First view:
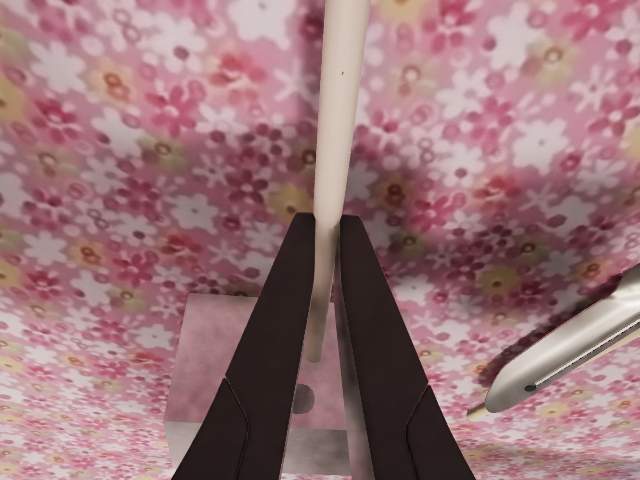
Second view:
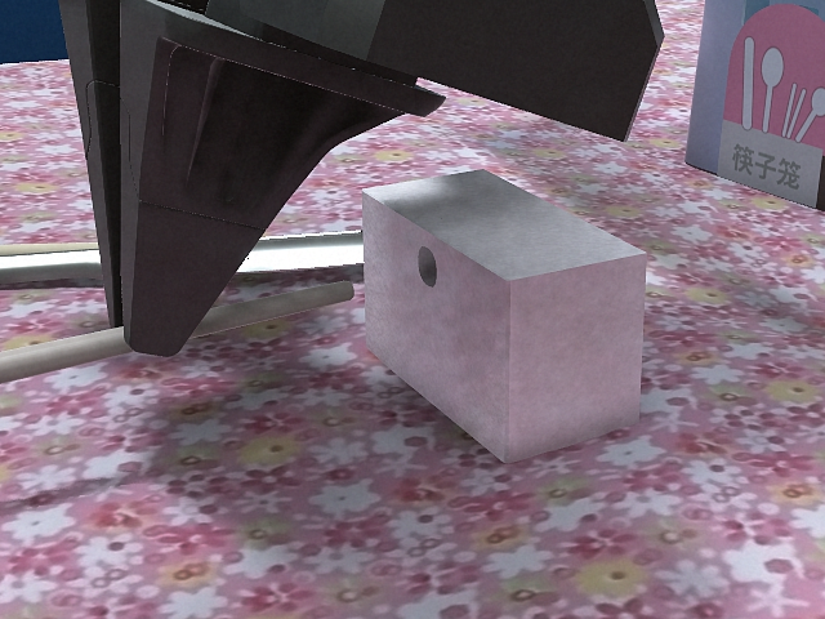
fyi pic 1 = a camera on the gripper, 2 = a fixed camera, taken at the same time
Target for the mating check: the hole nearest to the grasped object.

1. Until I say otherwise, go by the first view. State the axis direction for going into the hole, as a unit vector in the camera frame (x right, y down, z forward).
[-0.11, 0.66, 0.74]
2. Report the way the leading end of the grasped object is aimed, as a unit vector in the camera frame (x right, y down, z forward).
[-0.06, 0.67, 0.74]
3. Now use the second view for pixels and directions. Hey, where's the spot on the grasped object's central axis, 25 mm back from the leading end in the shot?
(248, 312)
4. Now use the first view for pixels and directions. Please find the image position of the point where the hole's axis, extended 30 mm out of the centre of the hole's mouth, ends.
(308, 342)
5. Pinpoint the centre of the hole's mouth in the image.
(298, 398)
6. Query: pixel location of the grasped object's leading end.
(313, 356)
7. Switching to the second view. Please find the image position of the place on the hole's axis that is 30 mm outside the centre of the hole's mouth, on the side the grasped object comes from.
(305, 290)
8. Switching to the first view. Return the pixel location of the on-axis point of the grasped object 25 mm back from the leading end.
(318, 300)
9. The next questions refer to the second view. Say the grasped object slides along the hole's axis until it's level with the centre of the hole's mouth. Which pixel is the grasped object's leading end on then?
(422, 275)
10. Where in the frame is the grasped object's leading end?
(350, 289)
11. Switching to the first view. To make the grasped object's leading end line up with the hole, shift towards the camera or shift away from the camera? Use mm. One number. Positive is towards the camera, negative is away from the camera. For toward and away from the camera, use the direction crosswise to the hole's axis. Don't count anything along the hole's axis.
3.2
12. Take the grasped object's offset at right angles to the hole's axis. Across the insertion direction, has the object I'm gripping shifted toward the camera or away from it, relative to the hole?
It has shifted away from the camera.
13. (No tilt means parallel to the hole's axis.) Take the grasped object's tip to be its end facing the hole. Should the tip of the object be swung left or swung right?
It should be swung left.
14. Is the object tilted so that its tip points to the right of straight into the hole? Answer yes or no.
yes
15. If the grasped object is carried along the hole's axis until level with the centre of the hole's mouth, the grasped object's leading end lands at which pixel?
(306, 389)
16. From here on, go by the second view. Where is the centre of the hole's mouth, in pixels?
(427, 266)
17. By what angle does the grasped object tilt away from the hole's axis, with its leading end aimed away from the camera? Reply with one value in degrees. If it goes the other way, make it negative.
3
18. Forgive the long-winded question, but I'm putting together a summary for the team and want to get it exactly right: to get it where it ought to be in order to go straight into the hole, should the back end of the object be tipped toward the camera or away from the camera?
Away
